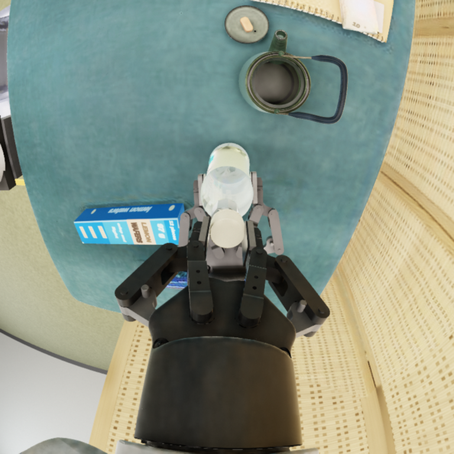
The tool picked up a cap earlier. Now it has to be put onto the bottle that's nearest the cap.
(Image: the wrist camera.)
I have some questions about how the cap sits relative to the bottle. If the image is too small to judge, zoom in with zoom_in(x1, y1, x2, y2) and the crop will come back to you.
zoom_in(190, 160, 290, 260)
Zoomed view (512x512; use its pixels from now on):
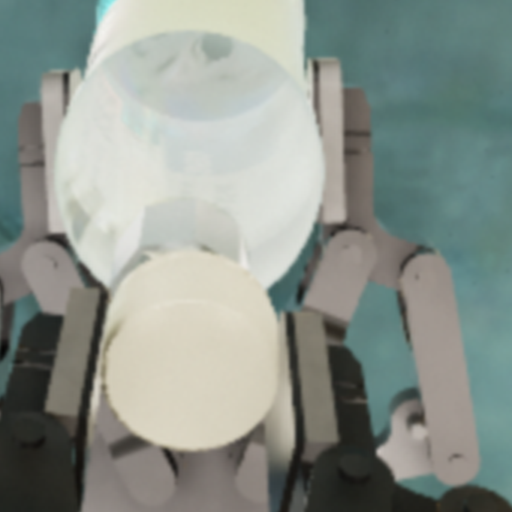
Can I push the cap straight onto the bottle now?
No. Swing the cap's tail end 4° away from the camera, pivoting on its leading end. Shift the cap 2.5 mm left and 3.5 mm toward the camera. Then guide it straight on.
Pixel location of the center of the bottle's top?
(179,299)
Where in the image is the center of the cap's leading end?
(191,324)
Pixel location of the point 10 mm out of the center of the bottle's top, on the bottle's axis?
(176,330)
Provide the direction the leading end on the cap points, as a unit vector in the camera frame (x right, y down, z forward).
[0.02, -0.51, 0.86]
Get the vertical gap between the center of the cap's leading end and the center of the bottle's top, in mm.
2.6 mm
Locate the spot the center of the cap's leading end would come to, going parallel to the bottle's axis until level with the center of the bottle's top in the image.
(191,316)
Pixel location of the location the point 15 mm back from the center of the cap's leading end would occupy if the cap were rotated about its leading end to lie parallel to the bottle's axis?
(188,374)
